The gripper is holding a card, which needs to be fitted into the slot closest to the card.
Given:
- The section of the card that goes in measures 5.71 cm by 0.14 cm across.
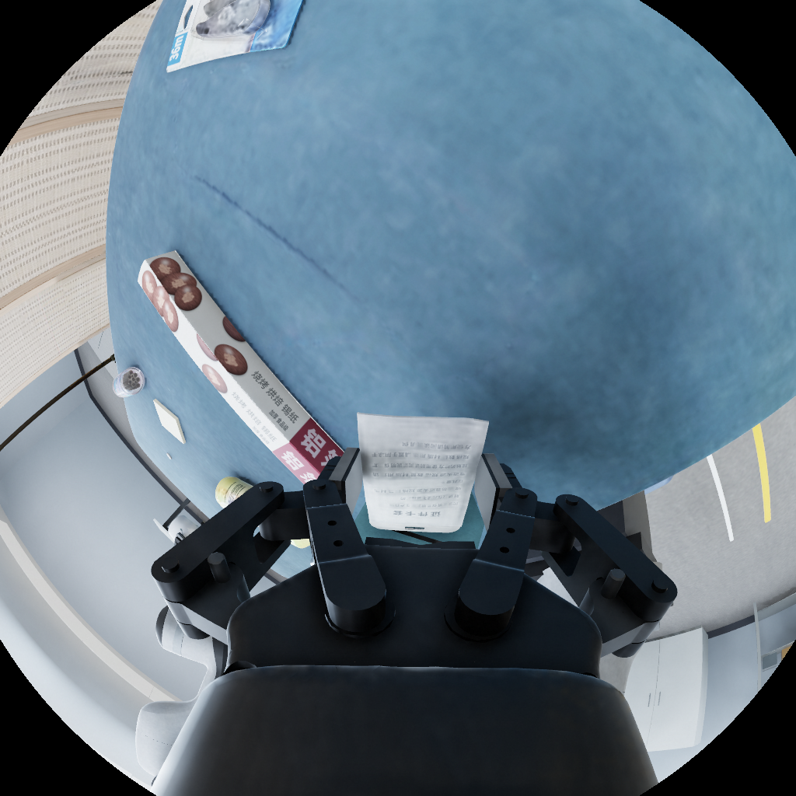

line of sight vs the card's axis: 29°
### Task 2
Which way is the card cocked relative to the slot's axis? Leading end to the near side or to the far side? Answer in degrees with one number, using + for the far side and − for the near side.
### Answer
1
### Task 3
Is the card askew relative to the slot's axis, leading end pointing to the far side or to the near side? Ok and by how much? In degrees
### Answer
1° to the far side
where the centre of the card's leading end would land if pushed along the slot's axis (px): [414, 538]
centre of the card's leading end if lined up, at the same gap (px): [415, 528]
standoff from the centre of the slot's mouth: 9.8 mm
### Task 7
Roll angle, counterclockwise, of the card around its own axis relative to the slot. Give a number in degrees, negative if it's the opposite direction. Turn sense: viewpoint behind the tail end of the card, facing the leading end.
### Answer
18
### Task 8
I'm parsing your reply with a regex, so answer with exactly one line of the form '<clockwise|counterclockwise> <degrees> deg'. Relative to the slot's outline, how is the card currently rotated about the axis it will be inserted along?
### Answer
counterclockwise 18 deg
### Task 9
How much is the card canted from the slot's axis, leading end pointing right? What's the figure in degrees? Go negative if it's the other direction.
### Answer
-1
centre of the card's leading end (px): [414, 531]
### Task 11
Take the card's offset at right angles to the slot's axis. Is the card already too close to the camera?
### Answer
Yes
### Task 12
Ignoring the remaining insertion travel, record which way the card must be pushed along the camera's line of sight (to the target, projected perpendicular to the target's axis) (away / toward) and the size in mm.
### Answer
Away, 1.9 mm
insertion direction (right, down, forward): [0.01, 0.80, 0.60]
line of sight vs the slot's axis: 29°
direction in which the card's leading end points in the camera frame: [0.01, 0.79, 0.61]
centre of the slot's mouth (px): [414, 535]
